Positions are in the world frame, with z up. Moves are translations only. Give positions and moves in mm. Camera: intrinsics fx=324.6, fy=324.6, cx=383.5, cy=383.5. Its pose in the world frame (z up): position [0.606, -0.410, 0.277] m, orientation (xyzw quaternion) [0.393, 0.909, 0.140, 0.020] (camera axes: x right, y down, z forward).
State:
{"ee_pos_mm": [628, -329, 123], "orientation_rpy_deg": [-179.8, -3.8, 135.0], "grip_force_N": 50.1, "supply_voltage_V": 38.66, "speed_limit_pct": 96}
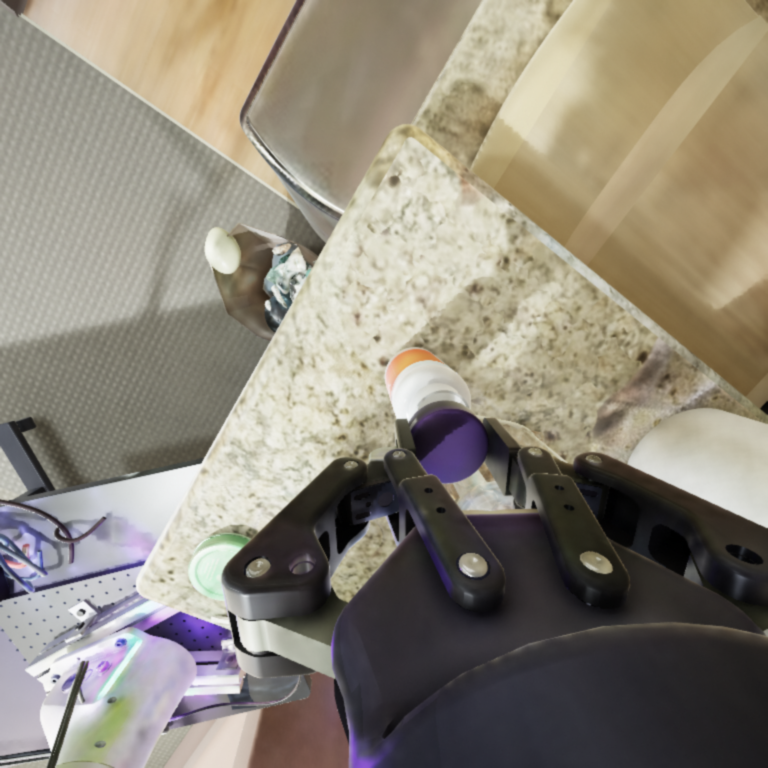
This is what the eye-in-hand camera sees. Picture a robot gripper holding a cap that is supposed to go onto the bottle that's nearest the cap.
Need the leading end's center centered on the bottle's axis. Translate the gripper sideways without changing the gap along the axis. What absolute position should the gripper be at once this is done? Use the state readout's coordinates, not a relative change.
[623, -327, 123]

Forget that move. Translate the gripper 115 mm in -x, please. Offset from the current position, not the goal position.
[-115, 0, 0]
